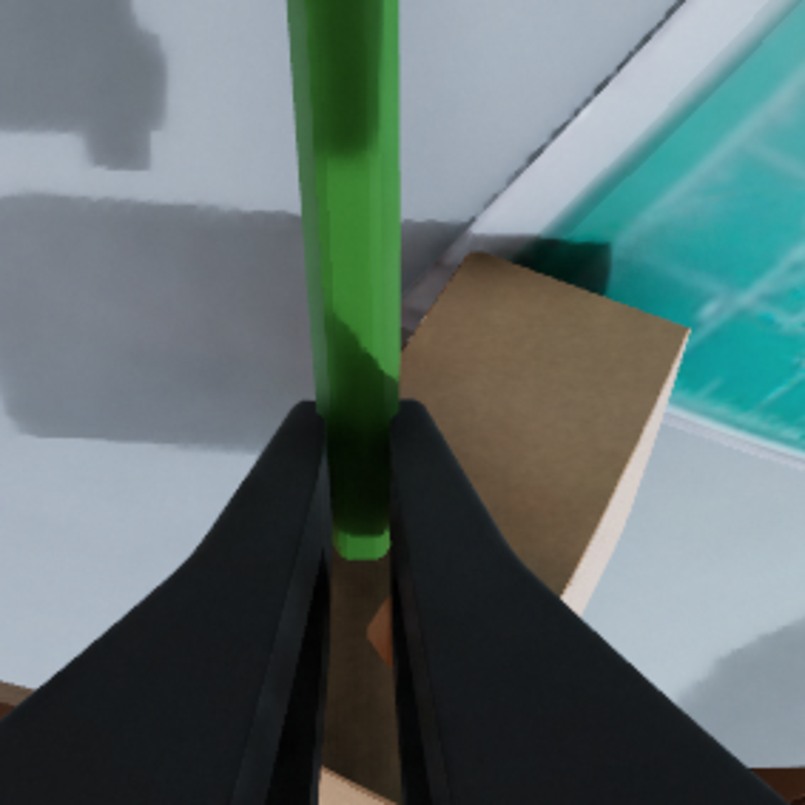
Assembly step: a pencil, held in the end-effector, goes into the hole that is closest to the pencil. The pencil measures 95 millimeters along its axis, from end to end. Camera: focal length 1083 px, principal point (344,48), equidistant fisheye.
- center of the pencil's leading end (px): (362,534)
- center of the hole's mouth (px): (415,631)
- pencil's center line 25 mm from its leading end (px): (357,395)
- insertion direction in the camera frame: [0.03, 0.80, 0.59]
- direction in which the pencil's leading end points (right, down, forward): [0.03, 0.84, 0.53]
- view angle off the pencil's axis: 32°
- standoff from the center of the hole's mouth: 9 mm
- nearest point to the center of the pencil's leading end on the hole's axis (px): (417,599)
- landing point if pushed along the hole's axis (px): (364,569)

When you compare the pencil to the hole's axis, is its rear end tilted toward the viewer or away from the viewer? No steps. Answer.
away

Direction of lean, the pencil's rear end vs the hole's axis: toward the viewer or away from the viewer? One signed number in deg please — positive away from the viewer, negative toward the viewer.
4

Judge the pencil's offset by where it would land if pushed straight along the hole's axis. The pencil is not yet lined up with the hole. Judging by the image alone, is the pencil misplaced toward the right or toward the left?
Toward the left

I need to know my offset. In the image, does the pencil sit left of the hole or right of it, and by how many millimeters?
Left of it, 6 mm

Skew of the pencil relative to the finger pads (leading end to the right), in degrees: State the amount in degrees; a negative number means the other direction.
0

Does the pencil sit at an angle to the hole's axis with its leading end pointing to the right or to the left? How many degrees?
0°

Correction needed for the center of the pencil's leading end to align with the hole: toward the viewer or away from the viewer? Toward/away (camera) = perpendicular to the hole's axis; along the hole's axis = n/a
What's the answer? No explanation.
toward
